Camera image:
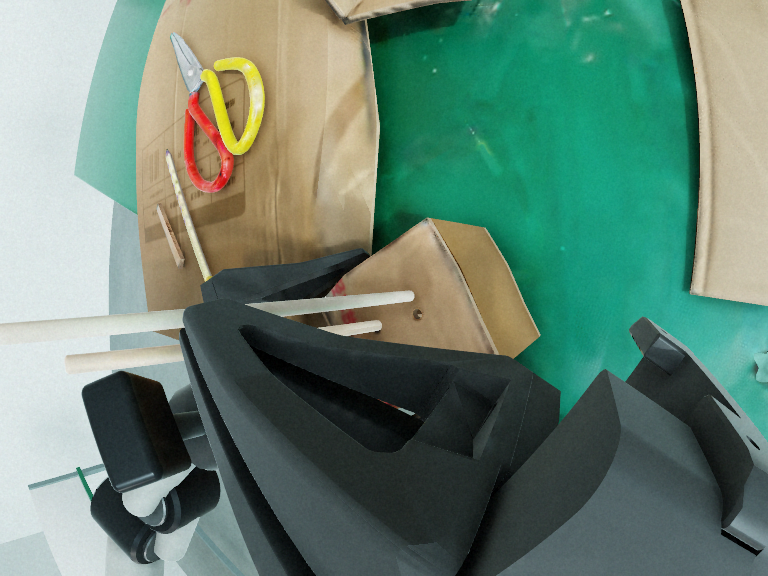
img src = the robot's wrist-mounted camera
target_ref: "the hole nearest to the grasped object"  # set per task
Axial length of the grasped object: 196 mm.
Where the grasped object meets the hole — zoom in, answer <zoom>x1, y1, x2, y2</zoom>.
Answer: <zoom>350, 240, 450, 340</zoom>
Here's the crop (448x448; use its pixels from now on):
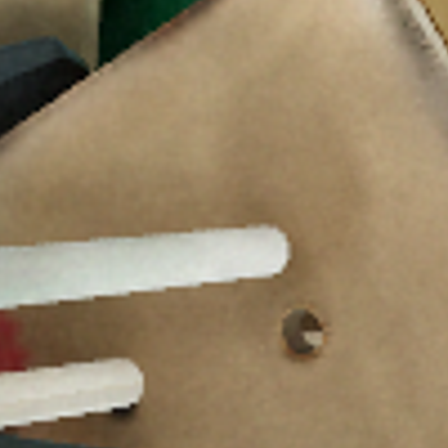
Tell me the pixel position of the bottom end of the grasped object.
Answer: (272, 249)
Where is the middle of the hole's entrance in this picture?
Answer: (302, 331)
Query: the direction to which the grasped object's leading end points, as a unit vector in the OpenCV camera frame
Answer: [0.60, -0.04, 0.80]
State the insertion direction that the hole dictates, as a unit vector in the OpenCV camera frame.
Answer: [0.55, -0.08, 0.83]
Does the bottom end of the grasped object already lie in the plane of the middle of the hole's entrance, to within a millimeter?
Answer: yes
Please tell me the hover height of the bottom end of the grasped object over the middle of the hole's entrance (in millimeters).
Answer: 1 mm
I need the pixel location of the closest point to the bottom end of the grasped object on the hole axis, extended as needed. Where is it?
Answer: (298, 332)
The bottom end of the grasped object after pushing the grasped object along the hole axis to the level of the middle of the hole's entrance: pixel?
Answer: (275, 249)
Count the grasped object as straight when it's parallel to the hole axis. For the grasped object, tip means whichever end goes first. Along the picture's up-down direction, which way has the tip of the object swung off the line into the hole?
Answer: Downward
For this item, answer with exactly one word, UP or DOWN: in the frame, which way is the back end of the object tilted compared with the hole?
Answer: UP
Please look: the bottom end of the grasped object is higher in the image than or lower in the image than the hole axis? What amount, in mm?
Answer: higher, 9 mm
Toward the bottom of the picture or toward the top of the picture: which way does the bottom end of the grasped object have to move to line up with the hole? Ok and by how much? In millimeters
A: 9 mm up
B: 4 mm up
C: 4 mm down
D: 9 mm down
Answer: D
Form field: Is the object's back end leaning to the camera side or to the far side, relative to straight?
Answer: The back end leans 3° to the far side.
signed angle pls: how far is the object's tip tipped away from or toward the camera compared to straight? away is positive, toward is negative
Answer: -3°
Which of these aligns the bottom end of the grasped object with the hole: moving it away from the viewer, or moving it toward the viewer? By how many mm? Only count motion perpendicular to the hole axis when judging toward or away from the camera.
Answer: toward, 1 mm
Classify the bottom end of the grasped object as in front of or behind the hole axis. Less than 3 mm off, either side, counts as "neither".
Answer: neither
